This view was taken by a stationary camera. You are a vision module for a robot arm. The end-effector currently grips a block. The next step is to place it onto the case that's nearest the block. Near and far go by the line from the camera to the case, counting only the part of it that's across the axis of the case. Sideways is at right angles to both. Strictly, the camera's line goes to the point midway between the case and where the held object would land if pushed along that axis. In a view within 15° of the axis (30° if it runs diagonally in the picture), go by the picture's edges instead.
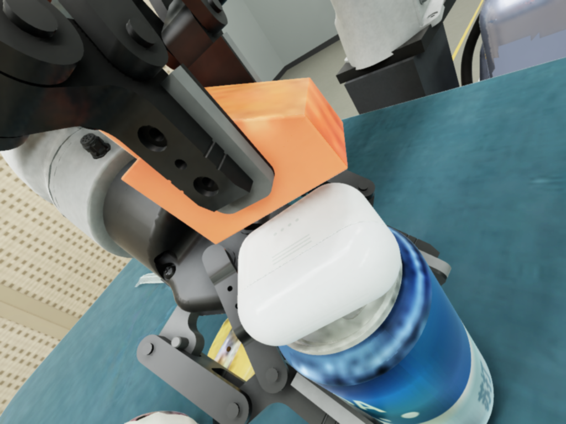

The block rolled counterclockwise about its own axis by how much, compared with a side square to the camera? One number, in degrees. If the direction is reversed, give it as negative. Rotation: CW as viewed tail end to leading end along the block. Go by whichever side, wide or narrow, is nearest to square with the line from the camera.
-33
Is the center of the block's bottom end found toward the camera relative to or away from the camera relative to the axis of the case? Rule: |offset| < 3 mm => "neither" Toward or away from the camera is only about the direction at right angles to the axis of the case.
away
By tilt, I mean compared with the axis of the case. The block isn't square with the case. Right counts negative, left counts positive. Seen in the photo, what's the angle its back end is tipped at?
5°
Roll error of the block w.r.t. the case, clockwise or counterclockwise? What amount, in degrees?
clockwise, 17°
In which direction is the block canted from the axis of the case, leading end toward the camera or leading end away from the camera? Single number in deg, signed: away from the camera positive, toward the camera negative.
-3
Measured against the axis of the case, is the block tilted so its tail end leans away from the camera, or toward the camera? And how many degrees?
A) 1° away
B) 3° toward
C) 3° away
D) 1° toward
C
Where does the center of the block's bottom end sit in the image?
[276, 187]
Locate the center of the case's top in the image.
[288, 238]
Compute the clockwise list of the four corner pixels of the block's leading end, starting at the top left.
[233, 197], [343, 122], [348, 169], [215, 245]
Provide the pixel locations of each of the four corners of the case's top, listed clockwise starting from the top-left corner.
[238, 238], [329, 176], [368, 239], [237, 315]
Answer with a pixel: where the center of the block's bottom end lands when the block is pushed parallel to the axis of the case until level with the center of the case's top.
[282, 194]
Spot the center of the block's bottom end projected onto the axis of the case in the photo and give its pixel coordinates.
[280, 230]
